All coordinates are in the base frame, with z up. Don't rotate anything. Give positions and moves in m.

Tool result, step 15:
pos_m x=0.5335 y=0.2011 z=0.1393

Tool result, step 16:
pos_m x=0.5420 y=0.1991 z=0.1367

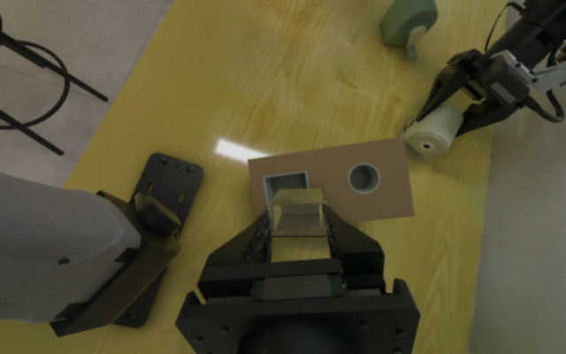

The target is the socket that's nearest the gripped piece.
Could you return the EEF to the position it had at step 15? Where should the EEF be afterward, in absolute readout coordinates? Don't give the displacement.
x=0.5335 y=0.2011 z=0.1393
